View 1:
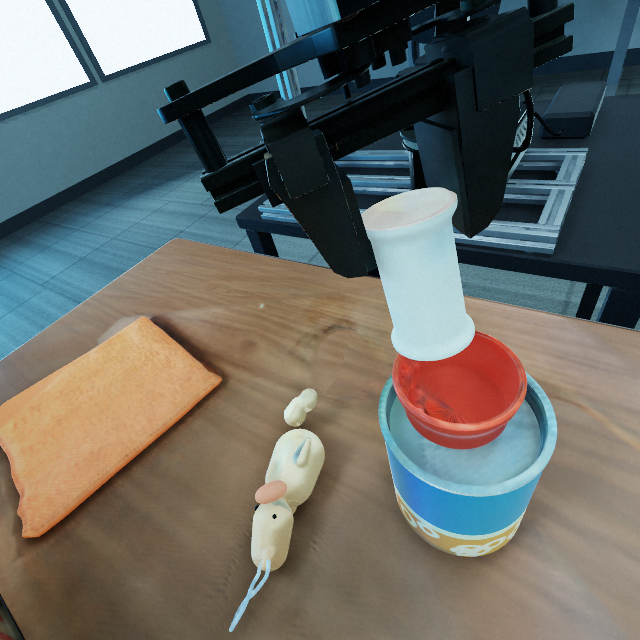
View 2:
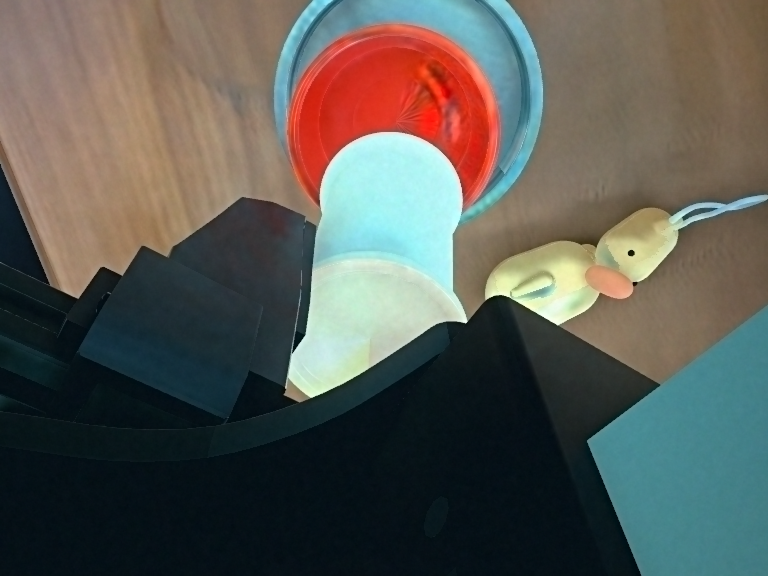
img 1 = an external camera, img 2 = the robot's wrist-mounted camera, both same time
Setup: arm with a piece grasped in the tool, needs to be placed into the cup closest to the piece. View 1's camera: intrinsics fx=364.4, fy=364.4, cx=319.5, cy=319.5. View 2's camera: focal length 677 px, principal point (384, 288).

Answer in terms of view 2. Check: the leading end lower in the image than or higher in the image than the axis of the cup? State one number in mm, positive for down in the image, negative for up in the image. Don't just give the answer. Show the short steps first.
Leading end at (391, 198), cup at (393, 138)
Gap along the axis ≈ 14.7 mm
Pushed straight in, it lands at (392, 182)
Its miss has a component of 44.1 px down in the image
Scale that way ≈ 4.45 px/mm
Offset = 44.1 / 4.45 = 9.9 mm
Final answer: 9.9
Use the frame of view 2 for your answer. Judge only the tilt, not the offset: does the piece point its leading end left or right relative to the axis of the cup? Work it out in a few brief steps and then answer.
Leading end at (391, 198)
30 mm back along its center line: (379, 275)
If it were straight, that would be at (386, 243)
The difference has a component of 7.2 px left
At about 5.95 px/mm, that's 7.2 / 5.95 = 1.2 mm
Its tail end leans asin(1.2 / 30) = 2° that way, so its leading end points right
Final answer: Right
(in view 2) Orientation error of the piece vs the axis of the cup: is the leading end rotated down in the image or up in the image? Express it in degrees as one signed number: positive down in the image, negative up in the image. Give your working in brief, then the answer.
Leading end at (391, 198)
30 mm back along its center line: (379, 275)
If it were straight, that would be at (386, 243)
The difference has a component of 33.3 px down in the image
At about 5.62 px/mm, that's 33.3 / 5.62 = 5.9 mm
Its tail end leans asin(5.9 / 30) = 11° that way, so its leading end points up in the image
Final answer: -11
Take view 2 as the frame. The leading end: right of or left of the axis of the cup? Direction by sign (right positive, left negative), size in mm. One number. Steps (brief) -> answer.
Leading end at (391, 198), cup at (393, 138)
Gap along the axis ≈ 14.7 mm
Pushed straight in, it lands at (392, 182)
Its miss has a component of 0.1 px left
Scale that way ≈ 4.46 px/mm
Offset = 0.1 / 4.46 = 0.0 mm
Final answer: 0.0
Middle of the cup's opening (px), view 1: (455, 371)
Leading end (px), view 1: (432, 334)
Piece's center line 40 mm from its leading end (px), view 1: (410, 235)
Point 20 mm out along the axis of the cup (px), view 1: (457, 335)
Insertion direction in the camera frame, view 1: [0.22, 0.71, 0.67]
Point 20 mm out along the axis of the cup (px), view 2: (390, 155)
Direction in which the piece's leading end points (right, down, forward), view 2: [0.07, -0.55, 0.83]
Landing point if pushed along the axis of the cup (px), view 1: (432, 360)
